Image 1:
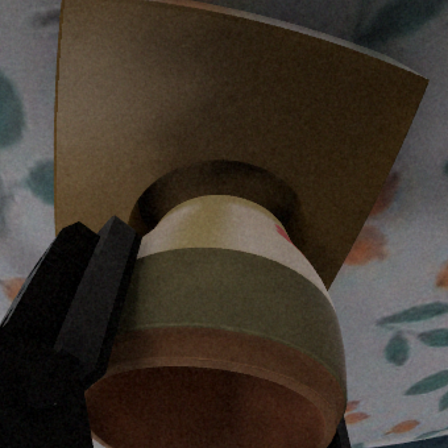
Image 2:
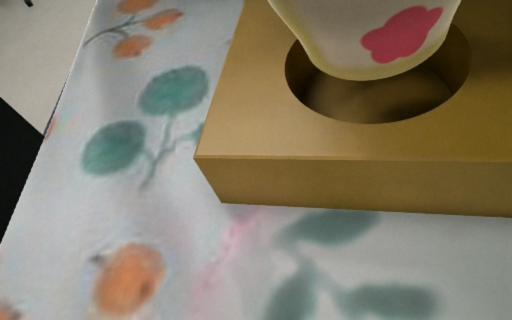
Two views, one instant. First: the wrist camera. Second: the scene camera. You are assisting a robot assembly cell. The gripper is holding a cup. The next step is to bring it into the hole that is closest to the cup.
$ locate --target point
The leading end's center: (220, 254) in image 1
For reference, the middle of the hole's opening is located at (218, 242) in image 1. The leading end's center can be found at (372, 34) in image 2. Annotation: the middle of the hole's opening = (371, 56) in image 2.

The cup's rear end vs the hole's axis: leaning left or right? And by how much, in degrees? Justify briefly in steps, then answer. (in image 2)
Leading end at (372, 34)
10 mm back along its center line: (370, 5)
If it were straight, that would be at (373, 4)
The difference has a component of 3.5 px left
At about 3.74 px/mm, that's 3.5 / 3.74 = 0.9 mm
Its rear end leans asin(0.9 / 10) = 5° that way, so its leading end points right
=> Left, 5 deg

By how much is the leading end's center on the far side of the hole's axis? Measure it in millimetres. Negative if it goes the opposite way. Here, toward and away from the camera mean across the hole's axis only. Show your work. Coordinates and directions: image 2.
Image 2: leading end at (372, 34), hole at (371, 56)
Image 1: leading end at (220, 254), hole at (218, 242)
Let g be the gap along the axis, d the offset away from image 2's camera, and s the offset to the right in image 2
s ≈ 0.1 mm
In image 2 it looks 6.3 mm out along the axis: 0.77 g + 0.64 d = 6.3
In image 1 it looks 3.3 mm out along the axis: 0.62 g - 0.75 d + 0.22 s = 3.3
Solving: g = 7.0 mm, d = 1.4 mm
=> 1.4

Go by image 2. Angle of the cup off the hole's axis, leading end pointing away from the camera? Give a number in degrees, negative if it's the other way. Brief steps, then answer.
Leading end at (372, 34)
10 mm back along its center line: (370, 5)
If it were straight, that would be at (373, 4)
The difference has a component of 0.0 px away from the camera
At about 2.1 px/mm, that's 0.0 / 2.1 = 0.0 mm
Its rear end leans asin(0.0 / 10) = 0° that way
=> 0

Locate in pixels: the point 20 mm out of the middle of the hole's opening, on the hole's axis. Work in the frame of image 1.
(220, 289)

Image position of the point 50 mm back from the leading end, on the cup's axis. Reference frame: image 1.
(204, 410)

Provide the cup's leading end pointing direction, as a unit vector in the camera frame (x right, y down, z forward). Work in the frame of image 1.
[0.12, -0.62, 0.77]

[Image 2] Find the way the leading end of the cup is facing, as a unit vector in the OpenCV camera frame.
[0.31, 0.57, 0.76]

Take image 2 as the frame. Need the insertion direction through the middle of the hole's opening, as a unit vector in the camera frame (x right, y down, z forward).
[0.23, 0.57, 0.79]

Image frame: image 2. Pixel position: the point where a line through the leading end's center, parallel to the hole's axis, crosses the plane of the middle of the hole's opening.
(372, 53)

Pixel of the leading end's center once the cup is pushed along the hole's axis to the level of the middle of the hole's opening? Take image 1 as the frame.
(220, 239)

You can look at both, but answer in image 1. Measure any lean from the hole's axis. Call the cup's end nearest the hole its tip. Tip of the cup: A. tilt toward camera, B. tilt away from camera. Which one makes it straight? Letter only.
A

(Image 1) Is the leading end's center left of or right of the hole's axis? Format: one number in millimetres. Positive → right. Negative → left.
0.5
